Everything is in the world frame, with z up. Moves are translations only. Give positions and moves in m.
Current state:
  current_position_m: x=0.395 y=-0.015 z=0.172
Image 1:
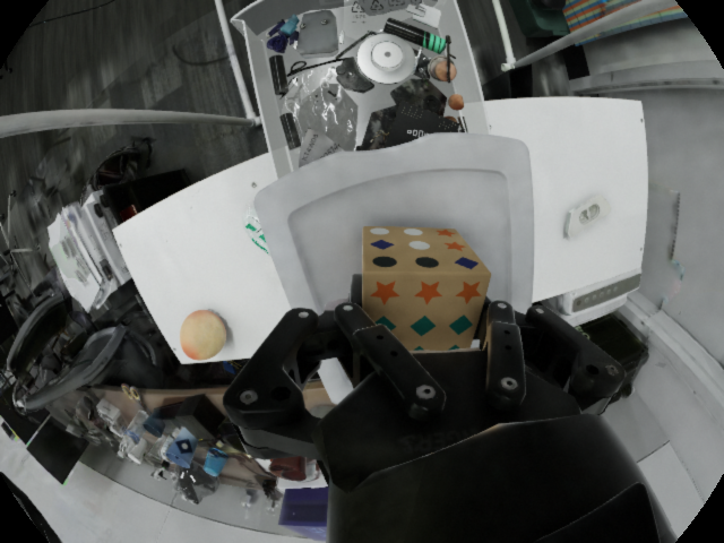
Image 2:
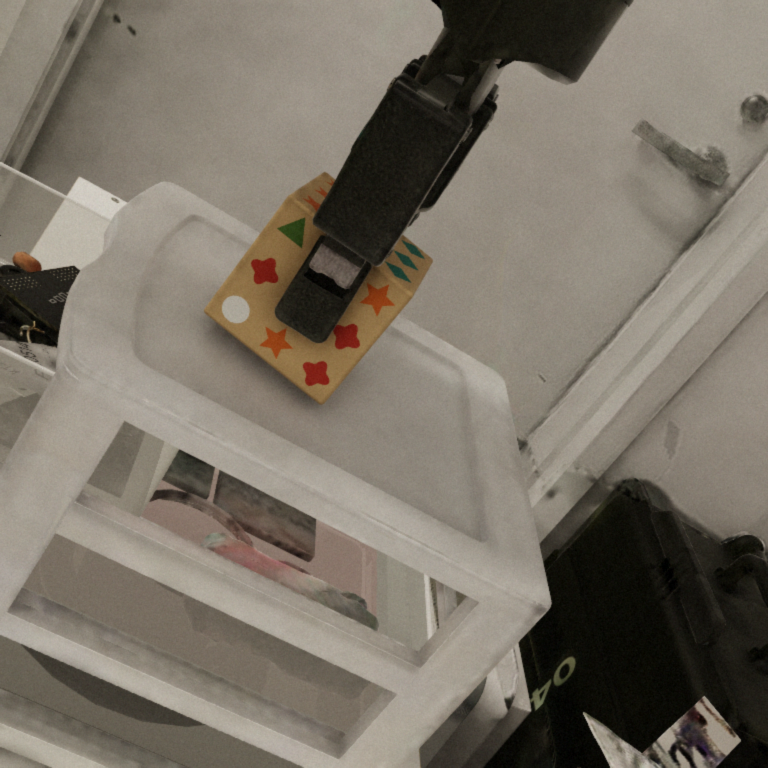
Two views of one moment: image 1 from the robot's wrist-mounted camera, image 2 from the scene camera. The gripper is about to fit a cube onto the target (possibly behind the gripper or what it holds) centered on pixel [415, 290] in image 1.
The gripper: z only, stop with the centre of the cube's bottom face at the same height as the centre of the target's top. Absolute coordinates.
x=0.395 y=-0.015 z=0.168
